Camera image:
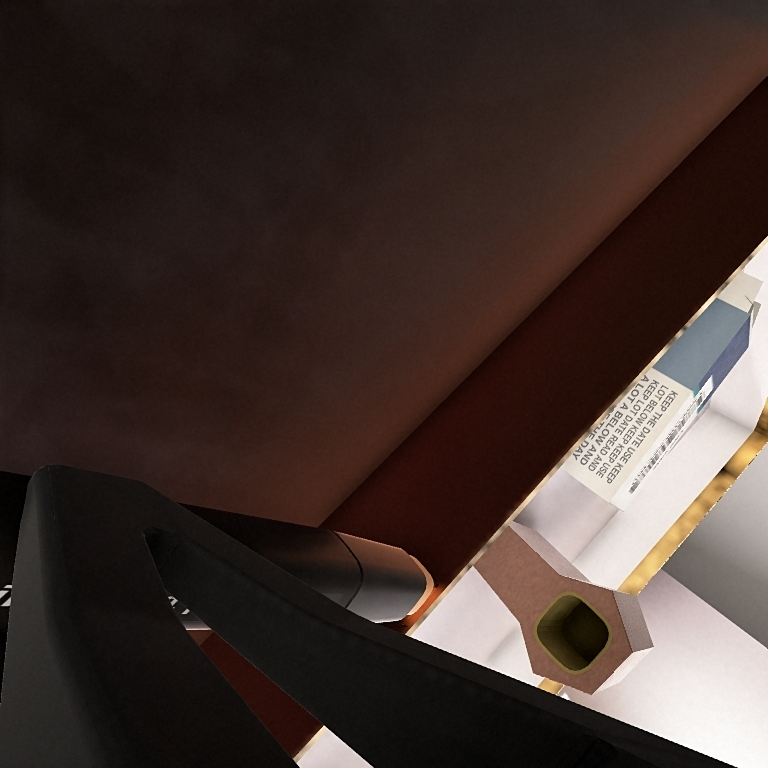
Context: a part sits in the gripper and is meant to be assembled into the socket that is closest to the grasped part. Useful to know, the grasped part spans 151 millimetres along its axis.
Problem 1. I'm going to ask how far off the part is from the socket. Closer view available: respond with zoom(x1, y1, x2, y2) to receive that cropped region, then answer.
zoom(300, 338, 730, 768)
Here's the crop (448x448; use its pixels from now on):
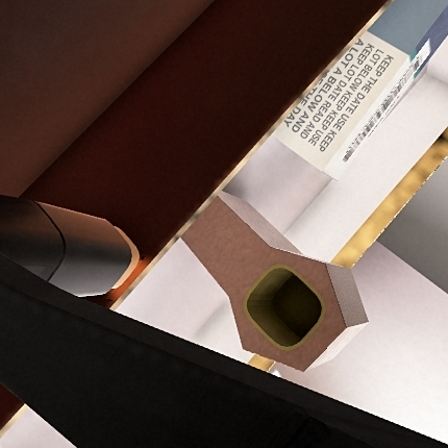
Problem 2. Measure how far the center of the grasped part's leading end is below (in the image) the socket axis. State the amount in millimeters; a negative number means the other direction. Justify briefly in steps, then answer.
Leading end at [114, 257], socket at [283, 306]
Gap along the axis ≈ 101.0 mm
Pushed straight in, it lands at [248, 271]
Its miss has a component of 35.3 px toward the top of the picture
Scale that way ≈ 3.3 px/mm
Offset = 35.3 / 3.3 = 10.7 mm
Answer: -10.7
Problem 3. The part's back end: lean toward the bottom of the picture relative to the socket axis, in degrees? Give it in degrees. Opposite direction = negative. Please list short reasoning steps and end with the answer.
Leading end at [114, 257]
30 mm back along its center line: [24, 249]
If it were straight, that would be at [37, 248]
The difference has a component of 0.0 px toward the bottom of the picture
At about 6.15 px/mm, that's 0.0 / 6.15 = 0.0 mm
Its back end leans asin(0.0 / 30) = 0° that way
Answer: 0
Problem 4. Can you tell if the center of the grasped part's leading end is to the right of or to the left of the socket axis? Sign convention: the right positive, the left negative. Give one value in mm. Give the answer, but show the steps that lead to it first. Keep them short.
Leading end at [114, 257], socket at [283, 306]
Gap along the axis ≈ 101.0 mm
Pushed straight in, it lands at [248, 271]
Its miss has a component of 32.3 px to the left
Scale that way ≈ 3.1 px/mm
Offset = 32.3 / 3.1 = 10.4 mm
Answer: -10.4
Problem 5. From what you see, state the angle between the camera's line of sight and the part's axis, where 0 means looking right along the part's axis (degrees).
31
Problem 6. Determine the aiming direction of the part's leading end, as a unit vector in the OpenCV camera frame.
[0.55, 0.29, 0.79]
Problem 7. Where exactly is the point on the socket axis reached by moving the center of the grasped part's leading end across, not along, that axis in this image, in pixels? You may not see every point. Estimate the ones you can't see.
[164, 313]
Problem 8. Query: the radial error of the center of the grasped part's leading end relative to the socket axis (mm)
14.9
